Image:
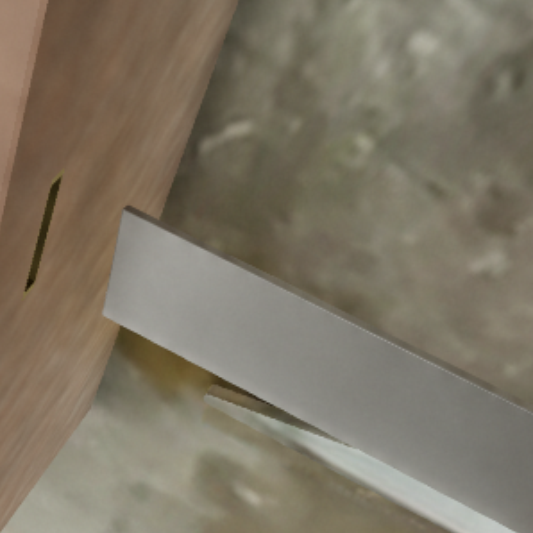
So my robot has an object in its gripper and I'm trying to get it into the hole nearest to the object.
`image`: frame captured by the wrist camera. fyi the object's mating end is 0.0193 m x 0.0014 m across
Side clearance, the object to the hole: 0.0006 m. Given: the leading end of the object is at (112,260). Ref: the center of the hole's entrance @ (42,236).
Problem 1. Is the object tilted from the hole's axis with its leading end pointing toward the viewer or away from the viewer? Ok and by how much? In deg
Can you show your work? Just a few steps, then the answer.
If it were straight, the object would be seen about 79° from end-on
It's seen about 72° from end-on
Its tail end leans 79 - 72 = 7° toward the viewer, so its leading end points away from the viewer
Answer: 7 degrees away
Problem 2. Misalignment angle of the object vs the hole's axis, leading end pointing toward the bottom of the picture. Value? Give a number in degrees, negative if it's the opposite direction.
2
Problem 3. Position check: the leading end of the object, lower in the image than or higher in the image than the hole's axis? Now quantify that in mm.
1.8 mm higher
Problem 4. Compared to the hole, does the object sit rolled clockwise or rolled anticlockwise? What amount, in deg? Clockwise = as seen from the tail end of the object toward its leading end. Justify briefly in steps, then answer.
Across its leading end, its midline runs from (101,309) to (124,206)
Matched to the hole, that would run from (104,306) to (121,209)
So it's rolled about 4° clockwise
Answer: 4 degrees clockwise
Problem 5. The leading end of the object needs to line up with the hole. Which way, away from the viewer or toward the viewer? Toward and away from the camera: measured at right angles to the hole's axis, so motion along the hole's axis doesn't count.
Toward
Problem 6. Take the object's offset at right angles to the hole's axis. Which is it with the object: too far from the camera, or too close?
Too far from the camera, 5.4 mm.
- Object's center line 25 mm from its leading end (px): (281,350)
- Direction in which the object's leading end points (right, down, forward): [-0.88, -0.43, 0.20]
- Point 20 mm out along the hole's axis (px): (180,316)
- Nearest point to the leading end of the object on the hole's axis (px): (97,268)
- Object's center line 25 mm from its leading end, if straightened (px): (280,356)
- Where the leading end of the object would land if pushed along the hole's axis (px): (59,229)
